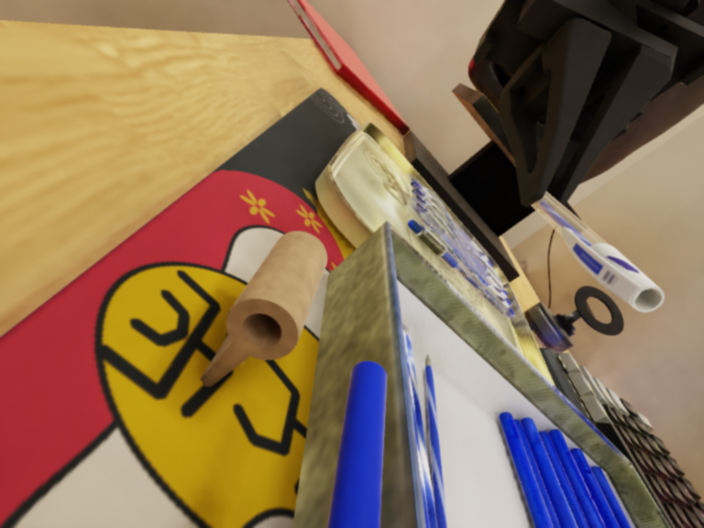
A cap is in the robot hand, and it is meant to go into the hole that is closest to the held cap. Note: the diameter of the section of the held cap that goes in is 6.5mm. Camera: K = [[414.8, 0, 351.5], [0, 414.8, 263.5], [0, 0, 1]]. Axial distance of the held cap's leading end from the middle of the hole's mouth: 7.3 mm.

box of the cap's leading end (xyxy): [351, 359, 386, 386]

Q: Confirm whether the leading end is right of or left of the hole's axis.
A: right

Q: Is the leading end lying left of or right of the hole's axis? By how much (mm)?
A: right, 21.8 mm
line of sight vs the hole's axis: 40°
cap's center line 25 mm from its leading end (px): x=354, y=512
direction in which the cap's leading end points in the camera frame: [0.11, -0.48, 0.87]
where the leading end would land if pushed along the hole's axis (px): x=371, y=348
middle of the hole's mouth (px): x=261, y=330

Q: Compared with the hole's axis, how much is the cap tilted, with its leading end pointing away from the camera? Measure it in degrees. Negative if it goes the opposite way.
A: -3
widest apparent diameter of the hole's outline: 41 px
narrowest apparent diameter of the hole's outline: 32 px
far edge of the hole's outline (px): x=258, y=346
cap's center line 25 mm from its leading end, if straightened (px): x=354, y=506
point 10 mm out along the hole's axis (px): x=244, y=363

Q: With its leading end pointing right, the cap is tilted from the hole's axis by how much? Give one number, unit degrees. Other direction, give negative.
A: -1
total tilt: 3°
